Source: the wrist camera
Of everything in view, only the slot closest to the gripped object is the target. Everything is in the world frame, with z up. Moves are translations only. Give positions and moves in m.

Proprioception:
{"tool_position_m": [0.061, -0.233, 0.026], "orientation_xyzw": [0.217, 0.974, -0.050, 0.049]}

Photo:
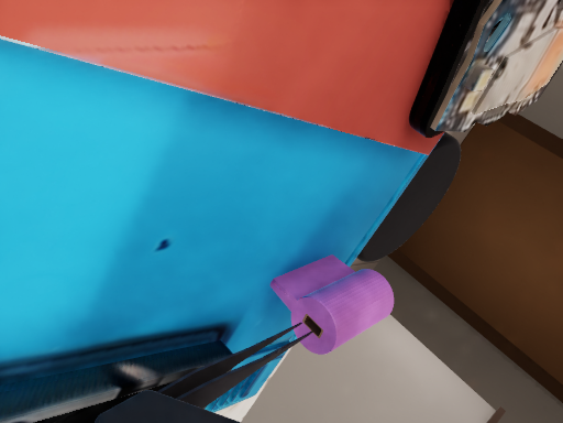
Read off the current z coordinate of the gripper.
0.026
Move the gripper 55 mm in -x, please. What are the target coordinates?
[0.006, -0.233, 0.026]
